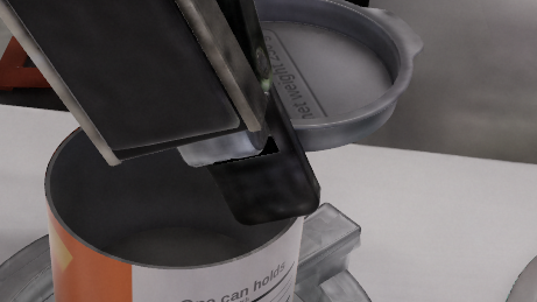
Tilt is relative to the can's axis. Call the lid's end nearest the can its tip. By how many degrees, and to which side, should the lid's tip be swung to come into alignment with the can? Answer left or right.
2 degrees, left
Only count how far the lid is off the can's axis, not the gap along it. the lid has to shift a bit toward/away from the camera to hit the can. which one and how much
toward, 24.3 mm
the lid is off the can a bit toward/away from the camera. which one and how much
away, 24.3 mm
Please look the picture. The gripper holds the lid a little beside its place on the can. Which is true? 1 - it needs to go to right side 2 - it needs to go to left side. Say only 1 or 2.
2
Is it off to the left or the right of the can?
right
